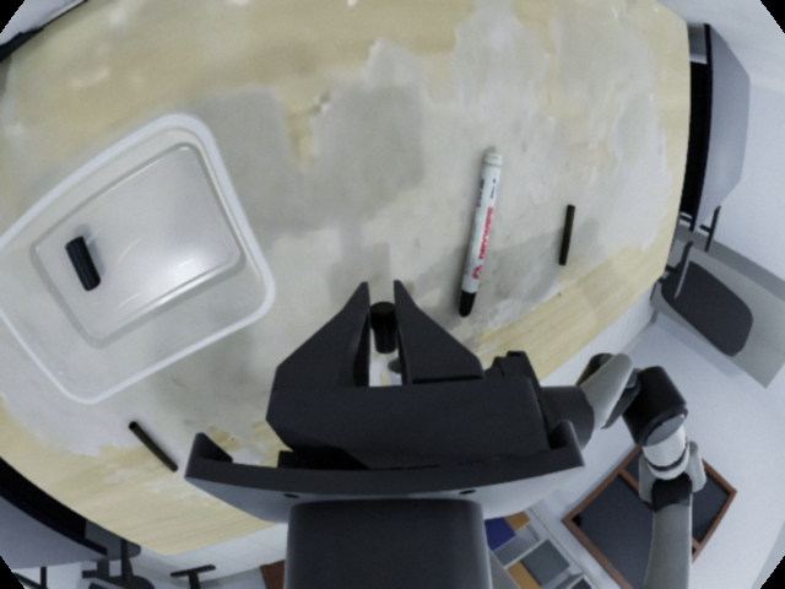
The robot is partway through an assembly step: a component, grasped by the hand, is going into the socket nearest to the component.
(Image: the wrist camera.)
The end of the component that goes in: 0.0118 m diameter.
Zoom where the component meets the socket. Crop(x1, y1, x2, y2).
crop(310, 280, 460, 430)
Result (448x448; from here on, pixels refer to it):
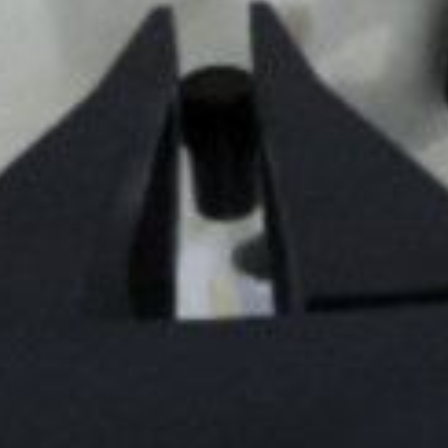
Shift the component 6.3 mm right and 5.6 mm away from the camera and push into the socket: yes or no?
No. Swing the component's tail end 5° towards the camera, pivoting on its leading end. Then make that move, and push it straight in.
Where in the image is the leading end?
(227, 203)
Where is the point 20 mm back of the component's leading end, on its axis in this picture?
(218, 103)
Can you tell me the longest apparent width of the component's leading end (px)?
68 px
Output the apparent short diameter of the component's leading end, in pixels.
41 px
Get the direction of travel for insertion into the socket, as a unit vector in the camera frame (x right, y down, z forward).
[0.07, 0.84, 0.54]
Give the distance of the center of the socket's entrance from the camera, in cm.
18.5 cm
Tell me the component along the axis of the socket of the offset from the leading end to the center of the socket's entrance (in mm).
19.5 mm
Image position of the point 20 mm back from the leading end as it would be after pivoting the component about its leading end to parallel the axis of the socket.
(217, 110)
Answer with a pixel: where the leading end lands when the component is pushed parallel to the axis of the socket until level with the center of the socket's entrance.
(236, 280)
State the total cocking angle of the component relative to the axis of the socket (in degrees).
5°
